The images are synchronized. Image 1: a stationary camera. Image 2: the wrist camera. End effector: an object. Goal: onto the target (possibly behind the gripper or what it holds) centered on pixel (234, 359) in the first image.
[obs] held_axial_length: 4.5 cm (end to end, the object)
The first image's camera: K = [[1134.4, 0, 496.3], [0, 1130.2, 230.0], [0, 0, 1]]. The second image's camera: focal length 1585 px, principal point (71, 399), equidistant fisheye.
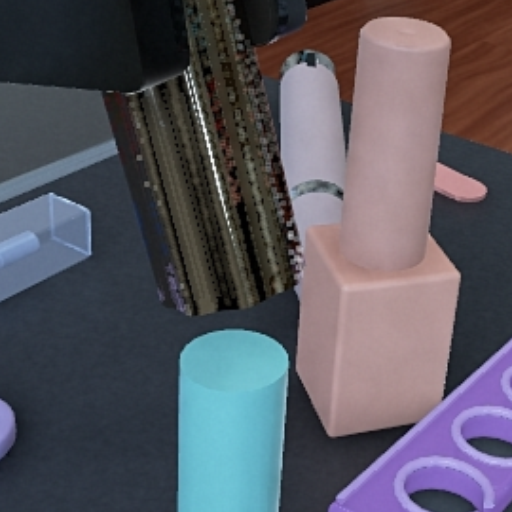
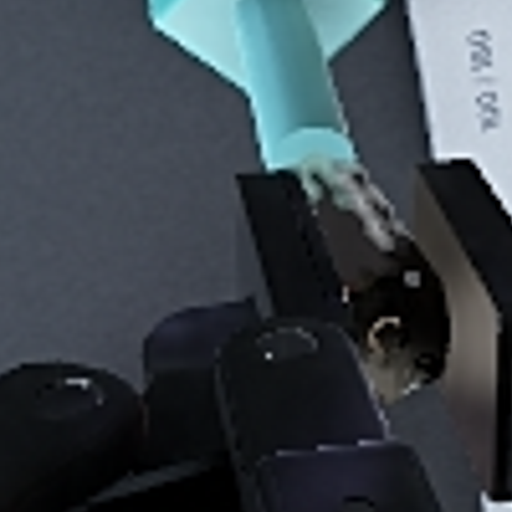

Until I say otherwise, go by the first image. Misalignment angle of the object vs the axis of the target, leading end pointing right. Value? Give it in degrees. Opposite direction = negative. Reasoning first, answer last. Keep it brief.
Leading end at (235, 284)
20 mm back along its center line: (188, 103)
If it were straight, that would be at (242, 112)
The difference has a component of 55.2 px left
At about 10.37 px/mm, that's 55.2 / 10.37 = 5.3 mm
Its back end leans asin(5.3 / 20) = 15° that way, so its leading end points right
Final answer: 15

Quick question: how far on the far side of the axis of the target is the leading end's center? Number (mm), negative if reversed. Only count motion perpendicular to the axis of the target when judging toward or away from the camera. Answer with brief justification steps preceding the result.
The first image: leading end at (235, 284), target at (234, 359)
The second image: leading end at (319, 209), target at (311, 165)
Let g be the gap along the axis, d the offset away from the first image's camera, and s the offset to the right in the first image
s ≈ -0.2 mm
In the first image it looks 8.0 mm out along the axis: 0.81 g + 0.59 d = 8.0
In the second image it looks -0.4 mm across the axis (right is positive): 0.93 d + 0.36 s = -0.4
Solving: g = 10.1 mm, d = -0.4 mm
Final answer: -0.4

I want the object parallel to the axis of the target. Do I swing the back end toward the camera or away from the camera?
Toward
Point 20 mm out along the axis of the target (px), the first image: (241, 201)
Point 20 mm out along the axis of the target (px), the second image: (334, 257)
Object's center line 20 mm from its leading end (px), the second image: (347, 259)
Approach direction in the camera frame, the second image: [-0.03, -0.68, 0.73]
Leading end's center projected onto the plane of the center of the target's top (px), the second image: (308, 165)
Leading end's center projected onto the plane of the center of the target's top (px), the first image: (232, 361)
